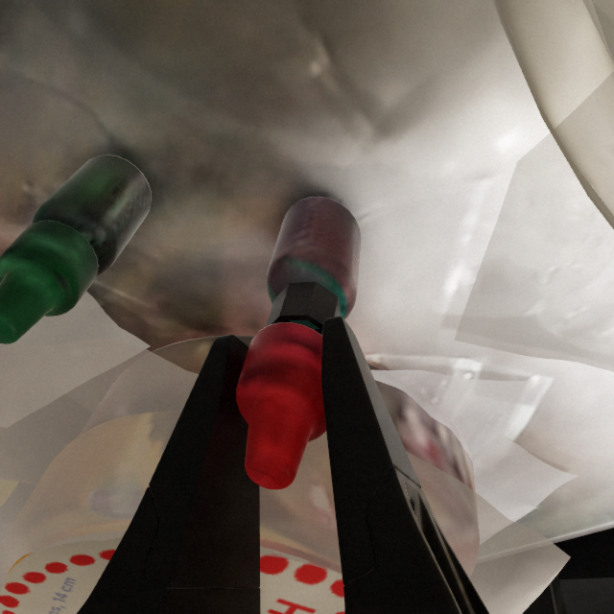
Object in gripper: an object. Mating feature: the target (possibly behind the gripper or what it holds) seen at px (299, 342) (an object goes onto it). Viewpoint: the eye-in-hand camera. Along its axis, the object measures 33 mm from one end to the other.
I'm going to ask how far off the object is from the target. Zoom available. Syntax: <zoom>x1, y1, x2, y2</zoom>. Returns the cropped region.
<zoom>130, 230, 420, 520</zoom>
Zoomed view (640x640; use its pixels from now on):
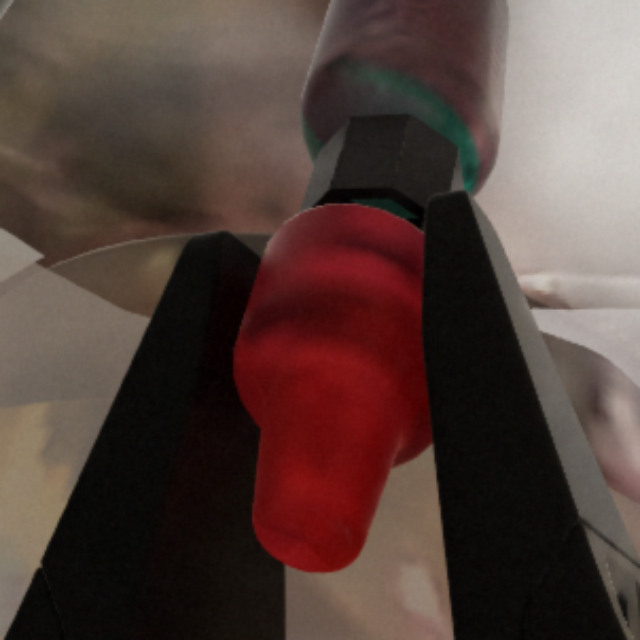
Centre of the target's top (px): (373, 248)
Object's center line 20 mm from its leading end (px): (324, 423)
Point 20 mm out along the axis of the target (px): (338, 389)
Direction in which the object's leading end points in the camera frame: [0.16, -0.54, 0.82]
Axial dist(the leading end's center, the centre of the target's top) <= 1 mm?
No
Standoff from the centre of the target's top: 4.0 mm
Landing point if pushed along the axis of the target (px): (369, 259)
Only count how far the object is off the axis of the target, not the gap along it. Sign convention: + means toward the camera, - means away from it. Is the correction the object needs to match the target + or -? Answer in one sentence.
The correction is +.
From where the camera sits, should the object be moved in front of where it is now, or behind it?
in front
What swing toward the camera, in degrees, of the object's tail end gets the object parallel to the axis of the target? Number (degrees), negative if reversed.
-4
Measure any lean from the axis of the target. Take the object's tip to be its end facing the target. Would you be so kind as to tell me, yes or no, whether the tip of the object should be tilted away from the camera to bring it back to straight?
No
